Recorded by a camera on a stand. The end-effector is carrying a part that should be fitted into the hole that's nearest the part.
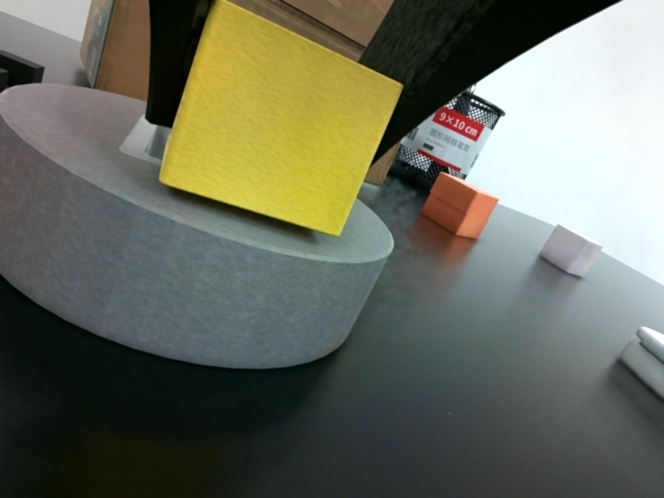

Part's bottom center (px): [246, 187]
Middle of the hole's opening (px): [225, 162]
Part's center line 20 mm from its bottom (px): [278, 97]
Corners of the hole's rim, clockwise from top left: [158, 122], [281, 168], [302, 209], [142, 153]
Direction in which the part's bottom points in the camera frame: [-0.38, 0.88, 0.28]
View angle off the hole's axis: 77°
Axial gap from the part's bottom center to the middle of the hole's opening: 2.4 mm
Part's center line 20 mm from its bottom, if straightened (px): [280, 98]
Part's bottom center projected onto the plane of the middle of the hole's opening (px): [242, 197]

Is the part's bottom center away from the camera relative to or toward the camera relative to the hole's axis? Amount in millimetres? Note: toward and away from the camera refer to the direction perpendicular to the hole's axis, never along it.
24.4 mm toward

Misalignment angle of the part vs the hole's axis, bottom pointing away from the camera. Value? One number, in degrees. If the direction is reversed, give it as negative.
-2

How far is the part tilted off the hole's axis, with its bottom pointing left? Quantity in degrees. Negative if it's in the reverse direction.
-1

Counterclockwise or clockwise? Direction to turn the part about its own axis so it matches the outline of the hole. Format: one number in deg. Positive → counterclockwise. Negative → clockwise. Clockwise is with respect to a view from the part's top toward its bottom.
-1

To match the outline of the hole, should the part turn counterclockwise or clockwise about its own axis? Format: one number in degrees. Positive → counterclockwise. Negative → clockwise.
-1

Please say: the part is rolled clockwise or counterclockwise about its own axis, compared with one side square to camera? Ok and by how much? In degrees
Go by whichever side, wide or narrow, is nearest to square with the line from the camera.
11° counterclockwise
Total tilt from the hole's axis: 3°
